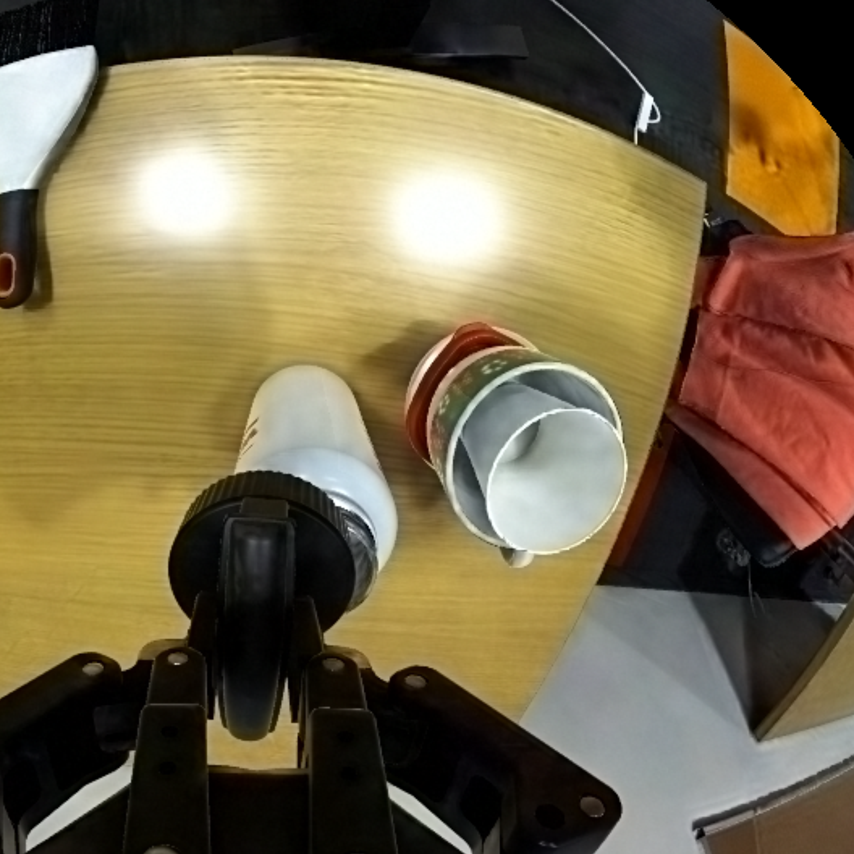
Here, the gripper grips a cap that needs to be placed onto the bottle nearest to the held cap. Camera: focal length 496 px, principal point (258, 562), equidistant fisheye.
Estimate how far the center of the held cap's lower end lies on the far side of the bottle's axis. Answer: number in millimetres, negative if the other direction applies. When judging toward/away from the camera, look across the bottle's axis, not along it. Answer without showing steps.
-27
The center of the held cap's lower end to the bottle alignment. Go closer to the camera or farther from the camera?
farther
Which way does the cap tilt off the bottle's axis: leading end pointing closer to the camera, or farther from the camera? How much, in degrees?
farther, 1 degree
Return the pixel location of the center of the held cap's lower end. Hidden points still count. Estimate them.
(264, 548)
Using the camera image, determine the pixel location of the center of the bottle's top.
(314, 574)
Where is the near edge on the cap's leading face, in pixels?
(263, 468)
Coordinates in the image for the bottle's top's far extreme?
(311, 622)
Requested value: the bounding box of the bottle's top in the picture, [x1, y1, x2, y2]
[250, 519, 376, 621]
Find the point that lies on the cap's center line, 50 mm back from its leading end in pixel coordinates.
(254, 633)
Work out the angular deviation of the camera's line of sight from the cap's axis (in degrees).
32 degrees
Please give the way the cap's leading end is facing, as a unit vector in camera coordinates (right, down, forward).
[0.07, -0.56, 0.83]
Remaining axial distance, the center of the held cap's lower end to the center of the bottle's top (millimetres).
20 mm
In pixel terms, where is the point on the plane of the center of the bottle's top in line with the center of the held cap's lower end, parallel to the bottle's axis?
(267, 522)
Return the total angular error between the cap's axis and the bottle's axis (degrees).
1 degree
